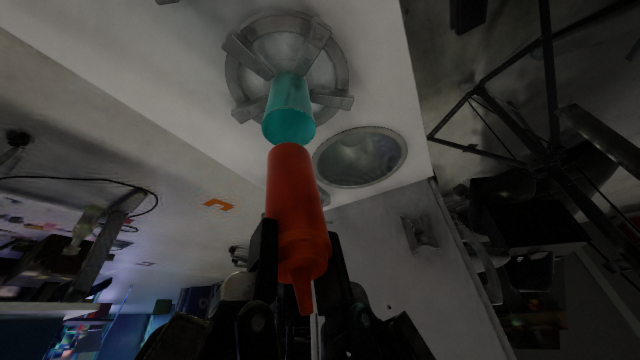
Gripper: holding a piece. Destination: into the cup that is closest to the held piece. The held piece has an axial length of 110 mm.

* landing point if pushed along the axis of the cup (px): (289, 130)
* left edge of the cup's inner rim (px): (262, 129)
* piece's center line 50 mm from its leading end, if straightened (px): (288, 216)
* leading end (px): (289, 159)
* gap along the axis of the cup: 34.5 mm
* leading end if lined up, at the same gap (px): (288, 159)
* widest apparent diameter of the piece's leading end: 44 px
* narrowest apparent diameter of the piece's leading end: 35 px
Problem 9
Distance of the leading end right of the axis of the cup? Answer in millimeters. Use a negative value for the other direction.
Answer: 0.6
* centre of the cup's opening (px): (289, 130)
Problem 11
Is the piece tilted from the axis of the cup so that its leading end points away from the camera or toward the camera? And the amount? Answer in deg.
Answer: away, 13°
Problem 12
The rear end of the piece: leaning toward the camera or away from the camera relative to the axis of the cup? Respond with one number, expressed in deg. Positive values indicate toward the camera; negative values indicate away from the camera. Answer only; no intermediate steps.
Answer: 13
